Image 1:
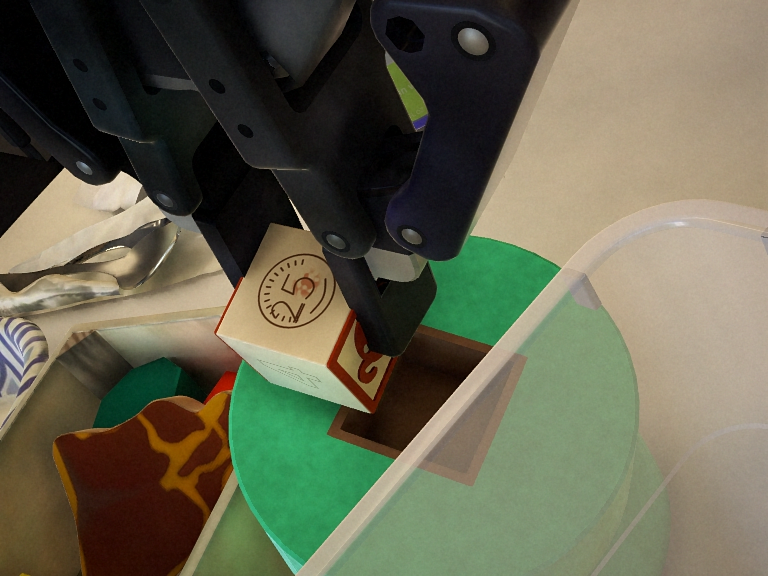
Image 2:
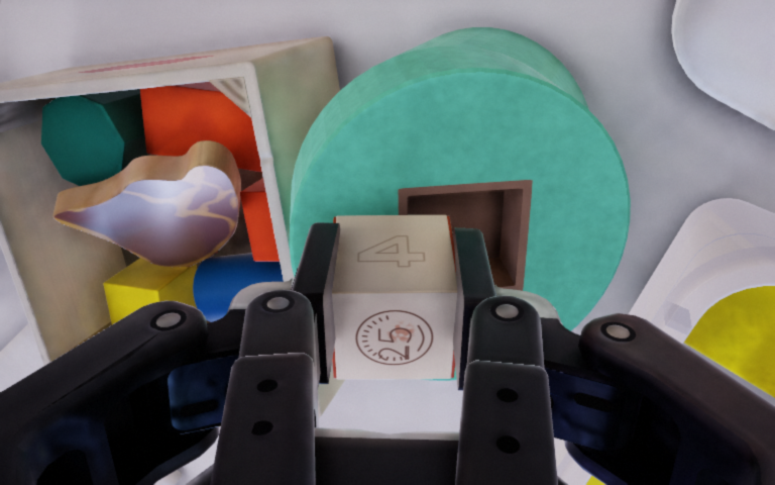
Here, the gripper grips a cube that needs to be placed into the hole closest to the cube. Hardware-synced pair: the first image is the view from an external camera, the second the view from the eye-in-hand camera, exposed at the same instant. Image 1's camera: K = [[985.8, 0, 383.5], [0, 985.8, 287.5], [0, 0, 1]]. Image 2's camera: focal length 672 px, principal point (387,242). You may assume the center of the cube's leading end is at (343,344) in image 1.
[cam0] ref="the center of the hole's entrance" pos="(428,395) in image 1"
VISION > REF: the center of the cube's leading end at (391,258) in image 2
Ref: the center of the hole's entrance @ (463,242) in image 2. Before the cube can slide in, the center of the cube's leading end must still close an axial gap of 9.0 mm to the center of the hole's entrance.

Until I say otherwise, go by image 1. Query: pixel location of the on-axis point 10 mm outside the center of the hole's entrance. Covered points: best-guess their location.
(423,374)

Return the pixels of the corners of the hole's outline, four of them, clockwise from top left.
(393,324), (515,361), (467,474), (339,429)

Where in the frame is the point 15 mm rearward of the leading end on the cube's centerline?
(320,318)

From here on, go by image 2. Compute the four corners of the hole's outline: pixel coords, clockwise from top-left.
(406,195), (523,188), (516,285), (407,294)

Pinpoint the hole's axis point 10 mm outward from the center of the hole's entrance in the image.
(471,259)

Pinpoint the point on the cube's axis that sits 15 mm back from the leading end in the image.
(391,296)

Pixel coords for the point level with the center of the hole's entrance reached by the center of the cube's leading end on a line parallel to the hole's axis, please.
(387,243)

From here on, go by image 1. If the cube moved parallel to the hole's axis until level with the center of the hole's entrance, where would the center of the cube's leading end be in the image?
(350,363)

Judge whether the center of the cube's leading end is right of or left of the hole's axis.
left

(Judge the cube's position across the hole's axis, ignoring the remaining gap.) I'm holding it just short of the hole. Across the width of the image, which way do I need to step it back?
To the right.

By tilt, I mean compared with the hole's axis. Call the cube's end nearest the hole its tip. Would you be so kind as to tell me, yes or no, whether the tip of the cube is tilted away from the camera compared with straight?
Yes

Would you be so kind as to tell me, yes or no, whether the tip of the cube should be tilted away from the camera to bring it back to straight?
No

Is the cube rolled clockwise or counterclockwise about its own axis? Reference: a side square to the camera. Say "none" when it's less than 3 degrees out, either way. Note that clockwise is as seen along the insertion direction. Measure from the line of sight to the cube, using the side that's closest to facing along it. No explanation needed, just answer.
counterclockwise

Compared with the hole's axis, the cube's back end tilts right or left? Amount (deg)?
11.5 degrees left

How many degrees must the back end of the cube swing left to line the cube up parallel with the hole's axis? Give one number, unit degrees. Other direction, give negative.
-11.5

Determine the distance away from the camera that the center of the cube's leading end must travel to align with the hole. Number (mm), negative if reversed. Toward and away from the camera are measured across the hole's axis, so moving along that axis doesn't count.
-14.7

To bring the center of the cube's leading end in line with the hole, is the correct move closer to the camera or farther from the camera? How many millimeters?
14.7 mm closer

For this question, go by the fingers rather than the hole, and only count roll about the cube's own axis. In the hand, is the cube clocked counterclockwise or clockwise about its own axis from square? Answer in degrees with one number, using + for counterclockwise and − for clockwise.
0.5

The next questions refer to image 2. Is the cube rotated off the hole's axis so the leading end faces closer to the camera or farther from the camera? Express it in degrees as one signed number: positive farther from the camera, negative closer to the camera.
-7.9
